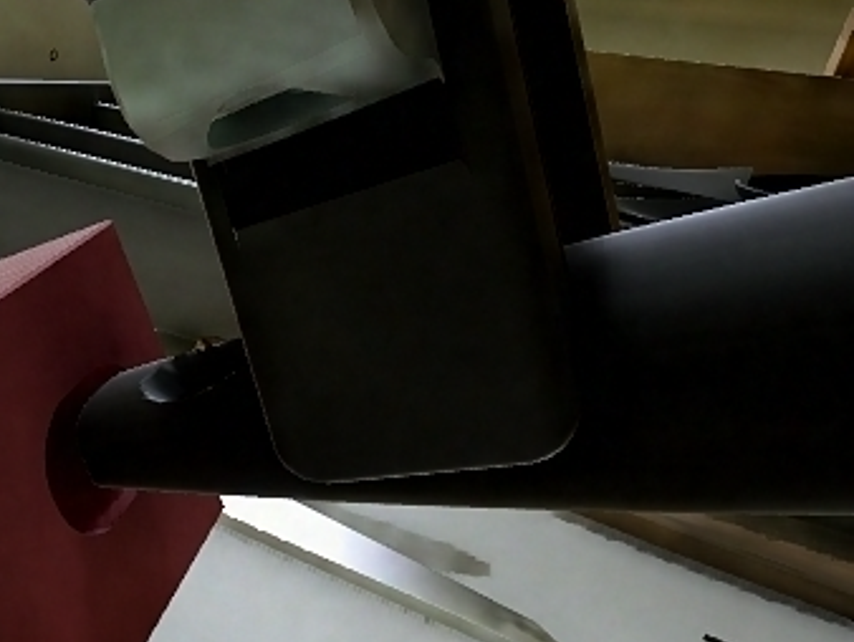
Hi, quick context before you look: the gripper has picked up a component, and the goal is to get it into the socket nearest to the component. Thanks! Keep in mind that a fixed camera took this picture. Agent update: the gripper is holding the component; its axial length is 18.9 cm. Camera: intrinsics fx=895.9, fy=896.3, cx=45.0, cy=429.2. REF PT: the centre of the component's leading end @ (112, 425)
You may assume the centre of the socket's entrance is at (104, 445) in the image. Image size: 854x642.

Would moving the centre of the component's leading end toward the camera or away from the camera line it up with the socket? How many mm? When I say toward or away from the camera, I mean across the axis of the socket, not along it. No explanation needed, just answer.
Toward, 1.8 mm
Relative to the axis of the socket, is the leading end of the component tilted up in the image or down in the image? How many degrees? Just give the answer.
Up, 5°
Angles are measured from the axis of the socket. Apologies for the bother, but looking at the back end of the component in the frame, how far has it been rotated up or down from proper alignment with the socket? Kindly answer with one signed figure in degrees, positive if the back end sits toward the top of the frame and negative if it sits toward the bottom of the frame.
-5°
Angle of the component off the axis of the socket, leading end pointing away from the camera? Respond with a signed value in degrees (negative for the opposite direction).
5
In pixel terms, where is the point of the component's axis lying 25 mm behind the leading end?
(321, 401)
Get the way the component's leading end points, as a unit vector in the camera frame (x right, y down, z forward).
[-0.77, 0.09, 0.64]
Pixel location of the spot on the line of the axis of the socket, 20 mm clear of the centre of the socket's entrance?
(270, 411)
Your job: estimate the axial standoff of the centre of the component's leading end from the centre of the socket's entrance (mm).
0.5 mm
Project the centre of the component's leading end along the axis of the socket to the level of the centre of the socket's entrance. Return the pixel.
(108, 426)
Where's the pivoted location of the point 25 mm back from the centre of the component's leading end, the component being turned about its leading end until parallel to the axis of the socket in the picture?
(325, 380)
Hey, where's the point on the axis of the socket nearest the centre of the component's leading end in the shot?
(108, 444)
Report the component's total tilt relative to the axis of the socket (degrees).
7°
